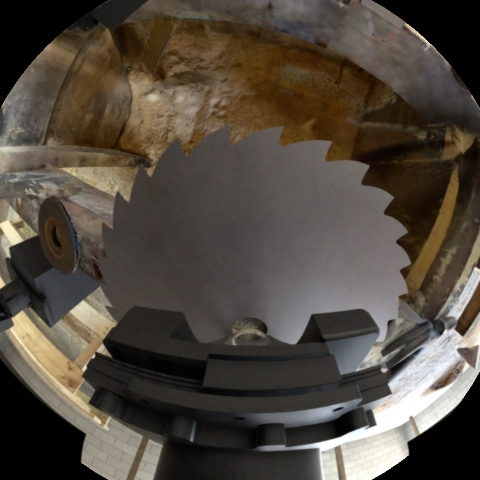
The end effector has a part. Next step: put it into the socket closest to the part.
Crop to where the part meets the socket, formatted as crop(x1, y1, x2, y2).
crop(220, 300, 320, 400)
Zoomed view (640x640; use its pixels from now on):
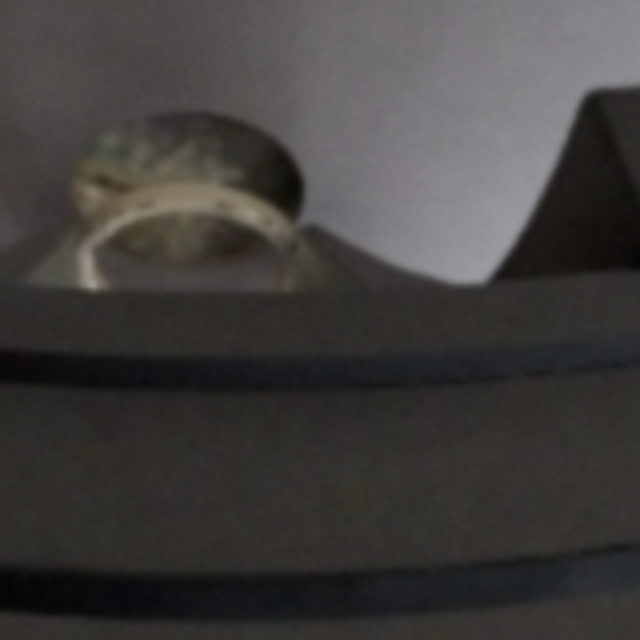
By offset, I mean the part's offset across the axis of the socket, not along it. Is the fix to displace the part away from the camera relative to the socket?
No
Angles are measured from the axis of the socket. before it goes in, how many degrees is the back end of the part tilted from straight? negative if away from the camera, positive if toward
-3°
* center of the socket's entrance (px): (188, 196)
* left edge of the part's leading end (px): (74, 250)
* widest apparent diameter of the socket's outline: 232 px
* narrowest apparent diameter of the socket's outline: 158 px
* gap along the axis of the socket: 3 mm
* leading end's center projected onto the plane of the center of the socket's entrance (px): (188, 242)
